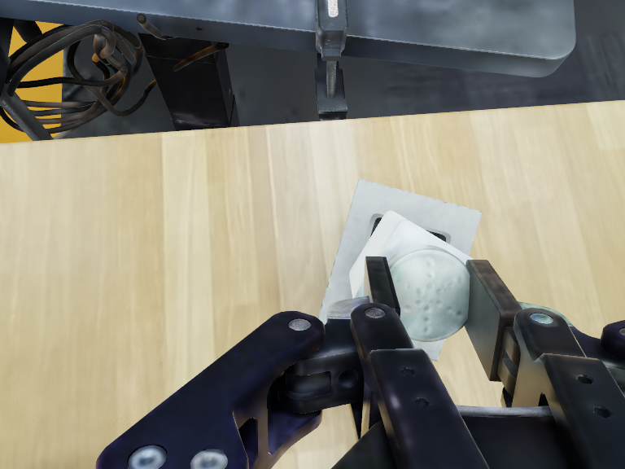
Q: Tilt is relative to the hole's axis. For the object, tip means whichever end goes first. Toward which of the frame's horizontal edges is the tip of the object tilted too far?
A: Toward the top edge

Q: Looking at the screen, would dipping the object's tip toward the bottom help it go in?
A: Yes

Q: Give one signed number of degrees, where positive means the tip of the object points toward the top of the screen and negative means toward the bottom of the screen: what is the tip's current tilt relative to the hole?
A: 8

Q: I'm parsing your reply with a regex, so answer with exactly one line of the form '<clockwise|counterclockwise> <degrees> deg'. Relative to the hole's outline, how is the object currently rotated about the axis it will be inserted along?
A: clockwise 15 deg

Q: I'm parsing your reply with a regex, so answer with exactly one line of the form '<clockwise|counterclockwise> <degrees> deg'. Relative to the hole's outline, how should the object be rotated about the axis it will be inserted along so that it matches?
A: counterclockwise 15 deg

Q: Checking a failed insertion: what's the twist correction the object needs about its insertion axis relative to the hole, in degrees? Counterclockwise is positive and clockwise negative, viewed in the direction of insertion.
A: 15°

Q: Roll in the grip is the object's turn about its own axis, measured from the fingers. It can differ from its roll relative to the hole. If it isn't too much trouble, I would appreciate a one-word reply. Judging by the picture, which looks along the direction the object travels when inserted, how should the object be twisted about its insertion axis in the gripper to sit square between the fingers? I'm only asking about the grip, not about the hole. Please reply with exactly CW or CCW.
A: CCW

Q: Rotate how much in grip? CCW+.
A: +29°

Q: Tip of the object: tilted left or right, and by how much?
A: Left by 8°

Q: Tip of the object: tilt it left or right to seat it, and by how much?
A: Right by 8°

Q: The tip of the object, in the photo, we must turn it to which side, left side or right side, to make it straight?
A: right
